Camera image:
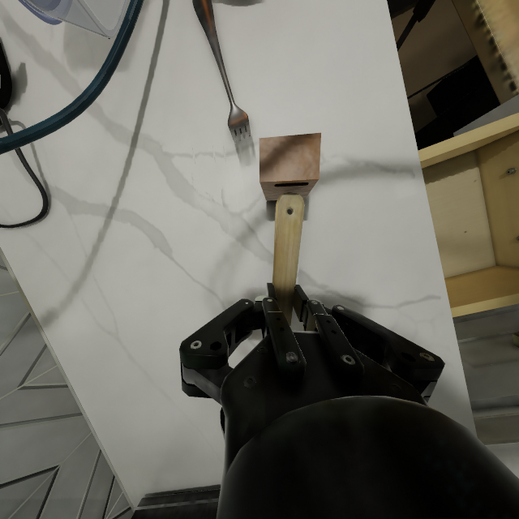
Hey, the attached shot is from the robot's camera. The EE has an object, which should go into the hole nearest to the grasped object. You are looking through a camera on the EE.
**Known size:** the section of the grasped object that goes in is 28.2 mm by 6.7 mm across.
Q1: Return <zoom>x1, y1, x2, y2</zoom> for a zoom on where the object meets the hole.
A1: <zoom>220, 170, 350, 300</zoom>
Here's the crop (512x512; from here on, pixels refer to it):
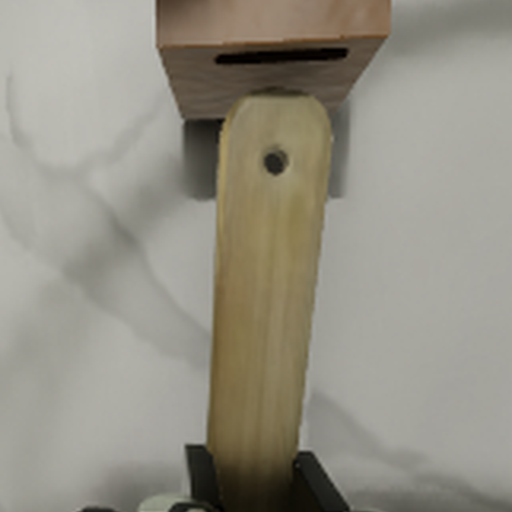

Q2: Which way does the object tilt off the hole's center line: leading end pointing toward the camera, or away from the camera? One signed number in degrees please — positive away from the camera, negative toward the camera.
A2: 0

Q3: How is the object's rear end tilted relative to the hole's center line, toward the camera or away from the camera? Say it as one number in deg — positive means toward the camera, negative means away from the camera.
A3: 0

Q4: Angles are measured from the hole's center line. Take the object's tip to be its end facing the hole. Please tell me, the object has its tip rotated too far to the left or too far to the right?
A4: Too far to the right.

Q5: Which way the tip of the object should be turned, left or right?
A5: It should be turned to the left.

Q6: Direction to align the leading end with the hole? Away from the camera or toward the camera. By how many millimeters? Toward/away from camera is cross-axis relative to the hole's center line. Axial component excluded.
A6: Toward, 12.0 mm

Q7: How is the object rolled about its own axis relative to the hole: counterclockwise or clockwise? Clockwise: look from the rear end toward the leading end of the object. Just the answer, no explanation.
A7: Clockwise

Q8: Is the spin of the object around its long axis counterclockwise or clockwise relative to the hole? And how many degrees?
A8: Clockwise, 8°
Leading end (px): (280,89)
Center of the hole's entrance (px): (280,56)
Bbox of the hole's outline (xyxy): [214, 48, 348, 65]
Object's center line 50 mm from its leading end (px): (262,291)
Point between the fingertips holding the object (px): (244,480)
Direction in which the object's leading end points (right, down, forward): [0.06, -0.99, -0.16]
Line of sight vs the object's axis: 75°
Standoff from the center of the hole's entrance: 3.9 mm
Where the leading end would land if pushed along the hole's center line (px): (280,72)
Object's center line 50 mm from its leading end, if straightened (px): (275,291)
